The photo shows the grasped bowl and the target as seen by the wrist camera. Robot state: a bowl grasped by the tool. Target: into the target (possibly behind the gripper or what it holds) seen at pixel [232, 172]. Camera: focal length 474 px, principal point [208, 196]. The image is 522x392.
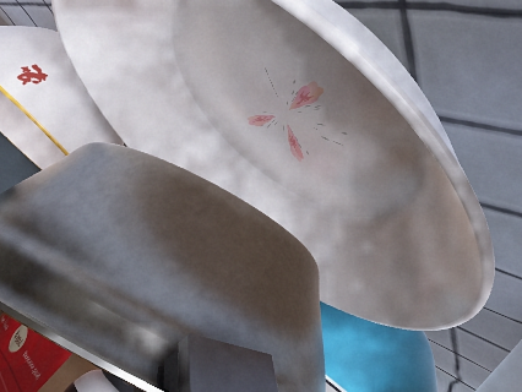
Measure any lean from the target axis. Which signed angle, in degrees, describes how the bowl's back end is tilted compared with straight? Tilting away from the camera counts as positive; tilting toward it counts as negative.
+3°

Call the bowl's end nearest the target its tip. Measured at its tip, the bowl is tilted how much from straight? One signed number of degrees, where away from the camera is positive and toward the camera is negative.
-3°

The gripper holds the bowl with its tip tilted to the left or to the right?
The tip is tilted to the left.

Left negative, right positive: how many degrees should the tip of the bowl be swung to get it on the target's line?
13°

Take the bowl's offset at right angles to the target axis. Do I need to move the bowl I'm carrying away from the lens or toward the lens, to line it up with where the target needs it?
I need to move it toward the lens.

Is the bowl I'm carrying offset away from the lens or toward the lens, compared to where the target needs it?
It's offset away from the lens.
